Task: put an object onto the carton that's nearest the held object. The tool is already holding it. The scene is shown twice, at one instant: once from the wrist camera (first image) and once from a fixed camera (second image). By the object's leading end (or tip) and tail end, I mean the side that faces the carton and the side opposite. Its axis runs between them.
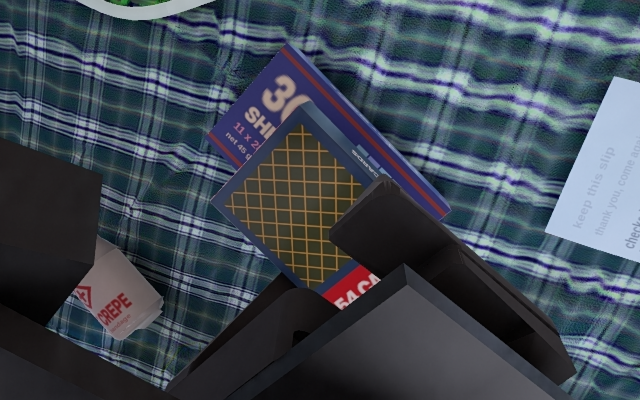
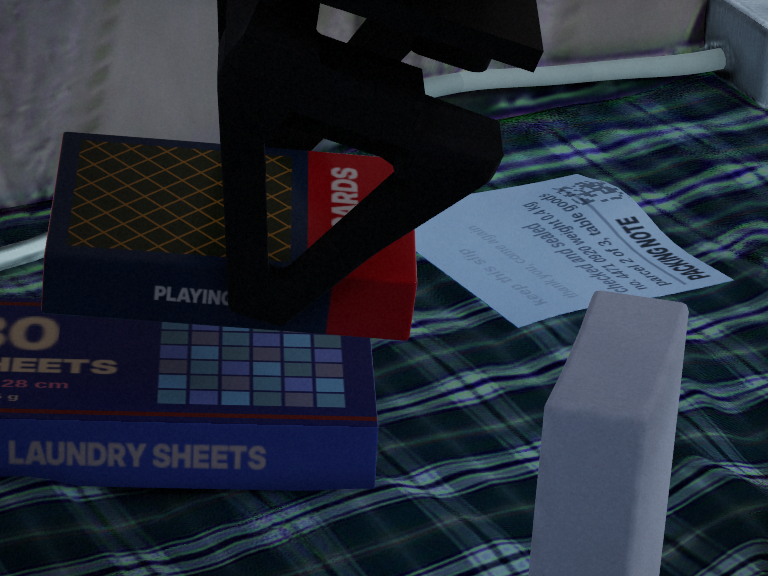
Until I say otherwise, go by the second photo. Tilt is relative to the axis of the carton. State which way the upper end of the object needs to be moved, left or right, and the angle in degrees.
Left, 3 degrees

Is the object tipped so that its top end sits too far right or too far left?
right

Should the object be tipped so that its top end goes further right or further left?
left

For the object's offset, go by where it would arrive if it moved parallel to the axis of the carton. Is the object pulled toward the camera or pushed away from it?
pulled

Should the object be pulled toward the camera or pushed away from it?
pushed

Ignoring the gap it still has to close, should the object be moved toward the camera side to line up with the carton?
No

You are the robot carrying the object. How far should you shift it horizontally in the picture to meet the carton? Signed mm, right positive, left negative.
-19 mm

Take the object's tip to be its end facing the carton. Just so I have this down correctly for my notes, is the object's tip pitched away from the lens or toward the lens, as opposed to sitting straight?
Away

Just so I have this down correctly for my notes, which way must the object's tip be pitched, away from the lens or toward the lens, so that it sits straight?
Toward

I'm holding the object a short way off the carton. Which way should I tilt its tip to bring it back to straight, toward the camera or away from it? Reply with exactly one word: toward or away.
toward
